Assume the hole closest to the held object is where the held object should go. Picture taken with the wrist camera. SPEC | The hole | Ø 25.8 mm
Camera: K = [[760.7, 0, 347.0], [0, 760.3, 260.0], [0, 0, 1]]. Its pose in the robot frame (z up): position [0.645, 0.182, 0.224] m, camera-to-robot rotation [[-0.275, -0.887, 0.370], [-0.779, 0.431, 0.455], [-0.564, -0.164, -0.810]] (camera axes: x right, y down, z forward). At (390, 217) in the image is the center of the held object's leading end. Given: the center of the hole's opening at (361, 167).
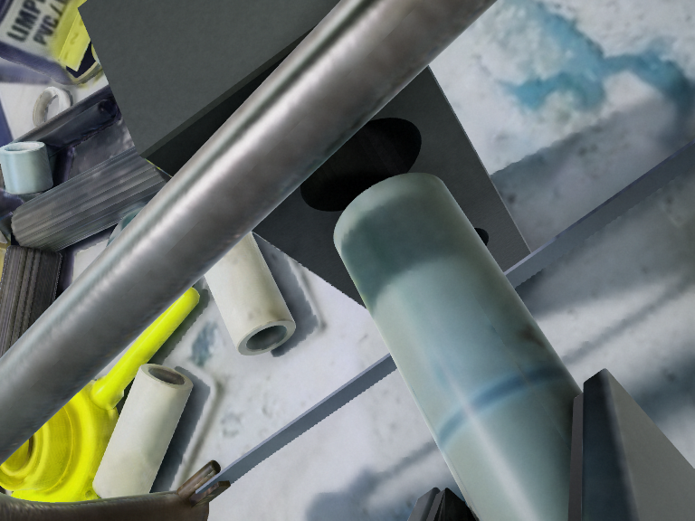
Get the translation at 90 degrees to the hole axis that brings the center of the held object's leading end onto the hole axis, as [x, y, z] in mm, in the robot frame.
[0.4, -1.8, 4.5]
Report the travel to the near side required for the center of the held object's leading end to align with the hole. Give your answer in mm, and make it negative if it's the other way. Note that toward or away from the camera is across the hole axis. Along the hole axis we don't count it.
5
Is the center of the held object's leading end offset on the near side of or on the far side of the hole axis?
far side
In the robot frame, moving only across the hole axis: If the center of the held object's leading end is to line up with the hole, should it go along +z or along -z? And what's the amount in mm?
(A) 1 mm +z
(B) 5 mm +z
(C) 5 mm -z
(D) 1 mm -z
B
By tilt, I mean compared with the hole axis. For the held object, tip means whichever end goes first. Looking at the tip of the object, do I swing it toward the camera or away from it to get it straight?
Toward
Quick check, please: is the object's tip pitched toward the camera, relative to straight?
No
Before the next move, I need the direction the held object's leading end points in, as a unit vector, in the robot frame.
[0.97, 0.23, -0.11]
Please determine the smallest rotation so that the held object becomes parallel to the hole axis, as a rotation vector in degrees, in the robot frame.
[1, -6, -2]
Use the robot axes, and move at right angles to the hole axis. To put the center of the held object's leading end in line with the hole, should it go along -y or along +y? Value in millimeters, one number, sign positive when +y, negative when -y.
-2
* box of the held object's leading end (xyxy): [332, 170, 446, 259]
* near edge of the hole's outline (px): (341, 133)
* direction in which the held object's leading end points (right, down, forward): [-0.38, -0.74, 0.55]
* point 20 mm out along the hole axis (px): (409, 247)
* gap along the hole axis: 10 mm
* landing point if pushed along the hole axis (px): (367, 179)
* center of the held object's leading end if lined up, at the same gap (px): (385, 206)
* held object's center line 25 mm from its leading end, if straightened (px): (453, 323)
